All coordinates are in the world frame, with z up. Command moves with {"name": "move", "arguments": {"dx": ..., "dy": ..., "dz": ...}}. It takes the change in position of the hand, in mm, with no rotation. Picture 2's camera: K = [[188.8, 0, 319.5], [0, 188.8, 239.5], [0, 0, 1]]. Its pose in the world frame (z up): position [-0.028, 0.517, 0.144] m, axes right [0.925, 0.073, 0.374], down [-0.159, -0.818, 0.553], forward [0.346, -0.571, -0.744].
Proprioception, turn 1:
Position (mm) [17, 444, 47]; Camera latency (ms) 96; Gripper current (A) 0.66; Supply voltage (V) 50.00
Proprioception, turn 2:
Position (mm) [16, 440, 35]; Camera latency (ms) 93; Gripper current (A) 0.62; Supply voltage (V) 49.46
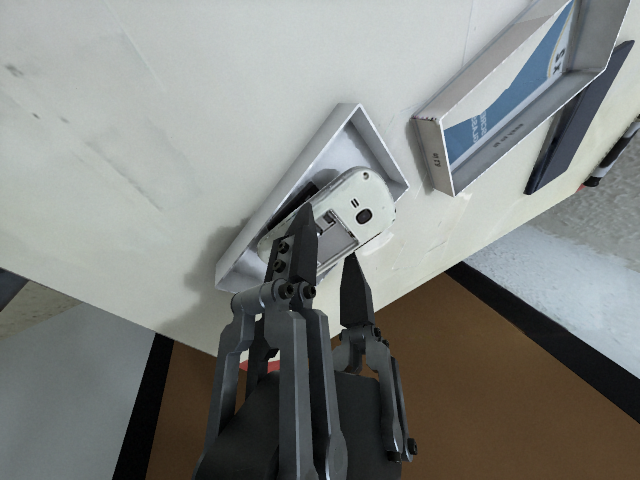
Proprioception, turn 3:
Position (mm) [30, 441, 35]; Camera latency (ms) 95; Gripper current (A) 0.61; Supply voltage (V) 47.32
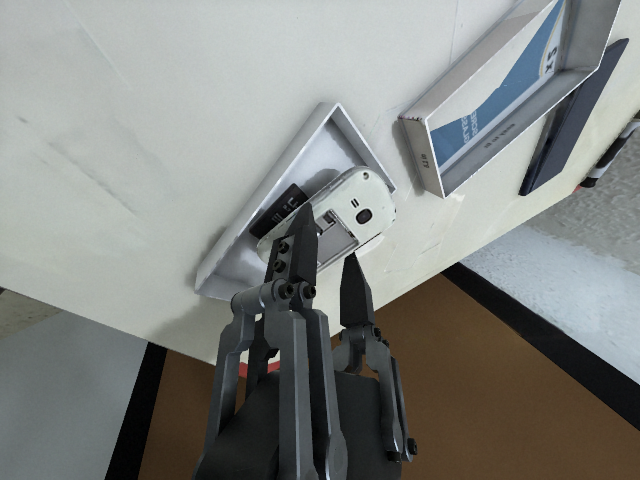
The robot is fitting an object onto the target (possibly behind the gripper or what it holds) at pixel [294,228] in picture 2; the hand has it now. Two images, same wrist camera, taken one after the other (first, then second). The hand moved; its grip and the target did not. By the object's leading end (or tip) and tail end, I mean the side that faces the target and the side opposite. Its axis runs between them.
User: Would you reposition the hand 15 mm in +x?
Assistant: {"name": "move", "arguments": {"dx": 15, "dy": 0, "dz": 0}}
